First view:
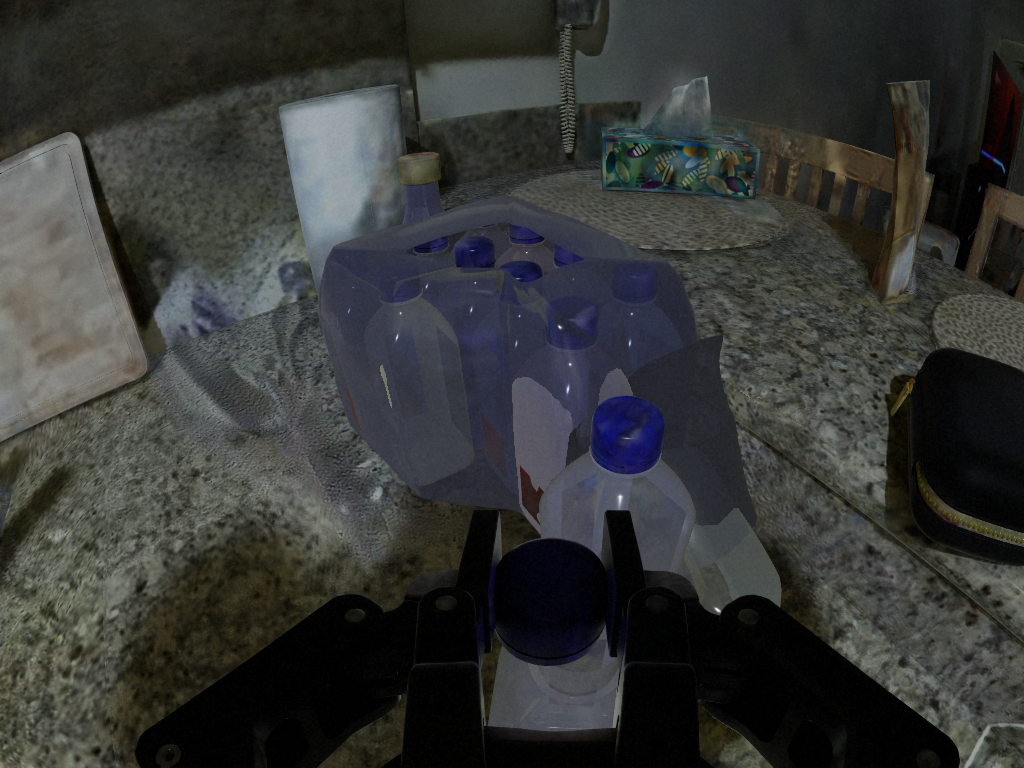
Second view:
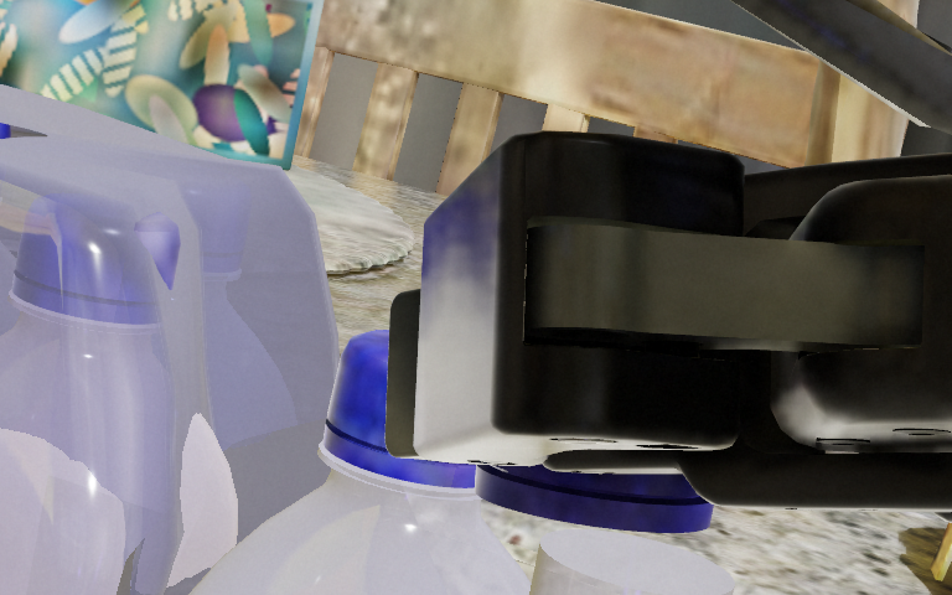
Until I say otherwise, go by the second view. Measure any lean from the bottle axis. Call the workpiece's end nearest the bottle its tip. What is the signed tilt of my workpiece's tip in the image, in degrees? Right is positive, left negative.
4°

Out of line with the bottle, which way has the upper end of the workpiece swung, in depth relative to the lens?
Away from the lens

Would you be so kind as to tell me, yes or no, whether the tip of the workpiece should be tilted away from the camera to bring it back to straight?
Yes

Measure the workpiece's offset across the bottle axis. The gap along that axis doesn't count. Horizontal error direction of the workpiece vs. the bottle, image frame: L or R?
L

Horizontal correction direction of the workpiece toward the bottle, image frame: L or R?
R

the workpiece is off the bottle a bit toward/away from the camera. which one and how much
toward, 5.1 mm

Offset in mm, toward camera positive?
5.1 mm

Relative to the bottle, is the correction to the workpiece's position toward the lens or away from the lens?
Away from the lens
